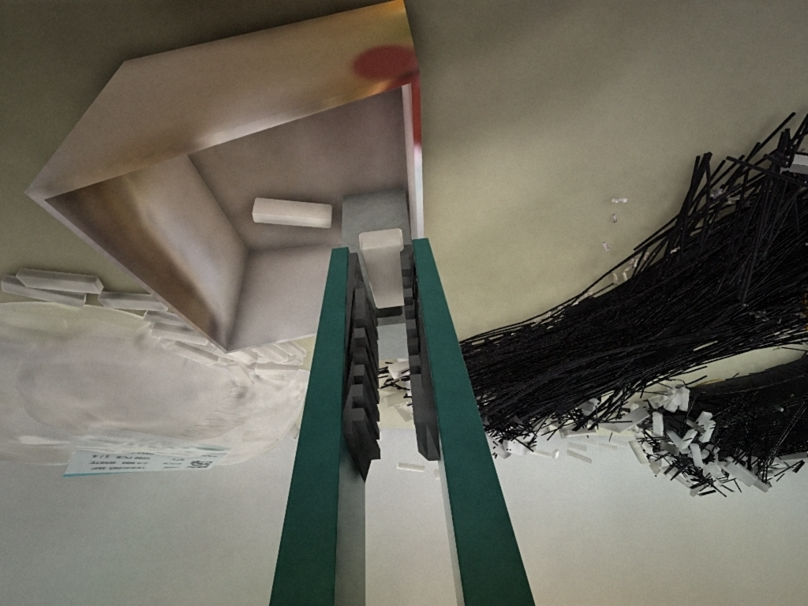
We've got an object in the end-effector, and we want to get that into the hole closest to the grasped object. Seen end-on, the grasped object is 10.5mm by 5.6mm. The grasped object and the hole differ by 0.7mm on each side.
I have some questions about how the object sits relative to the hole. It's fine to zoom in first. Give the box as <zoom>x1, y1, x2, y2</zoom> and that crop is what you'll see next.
<zoom>320, 180, 500, 360</zoom>
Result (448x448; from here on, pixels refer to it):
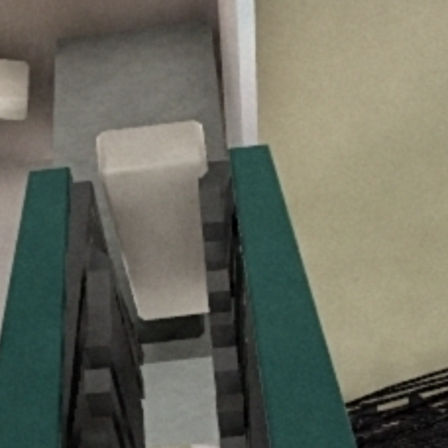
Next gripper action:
Tilt the object's rear end 5° away from the camera, pivoting on its leading end. Shift the object 3.0 mm left and 2.1 mm away from the camera. Then push it straight in.
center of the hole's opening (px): (160, 320)
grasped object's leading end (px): (178, 299)
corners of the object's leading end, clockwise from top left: (136, 285), (216, 275), (221, 313), (140, 323)
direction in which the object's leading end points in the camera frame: [0.05, 0.45, 0.89]
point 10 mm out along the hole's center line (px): (150, 279)
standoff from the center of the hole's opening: 7.4 mm
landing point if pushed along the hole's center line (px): (184, 328)
